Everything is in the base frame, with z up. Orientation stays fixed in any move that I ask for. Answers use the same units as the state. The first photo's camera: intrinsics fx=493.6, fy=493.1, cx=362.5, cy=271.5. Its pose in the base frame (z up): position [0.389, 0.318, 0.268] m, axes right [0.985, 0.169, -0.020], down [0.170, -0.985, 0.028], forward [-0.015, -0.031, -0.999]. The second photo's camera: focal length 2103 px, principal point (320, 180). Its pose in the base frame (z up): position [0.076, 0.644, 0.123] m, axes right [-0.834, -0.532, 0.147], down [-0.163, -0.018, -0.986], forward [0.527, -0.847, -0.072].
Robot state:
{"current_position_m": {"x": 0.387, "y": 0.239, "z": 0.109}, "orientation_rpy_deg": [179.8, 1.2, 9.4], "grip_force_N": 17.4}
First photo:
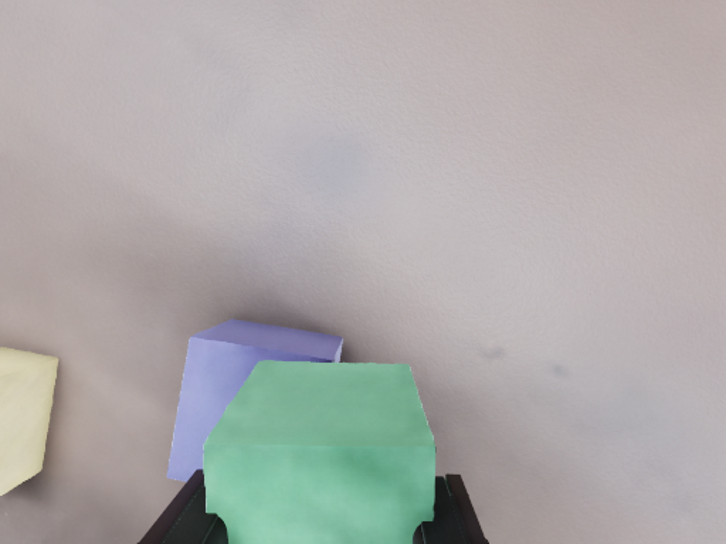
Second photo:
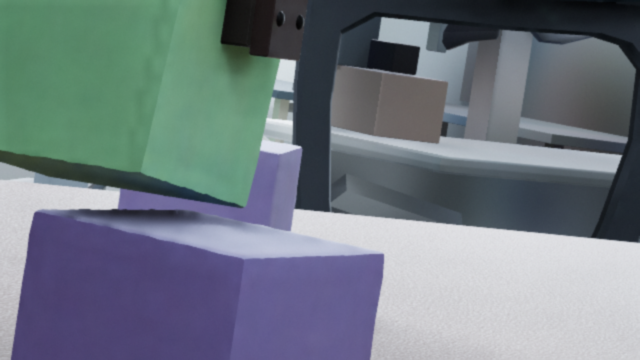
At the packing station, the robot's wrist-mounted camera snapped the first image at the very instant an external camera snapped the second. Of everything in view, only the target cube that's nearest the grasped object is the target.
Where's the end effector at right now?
{"x": 0.387, "y": 0.239, "z": 0.109}
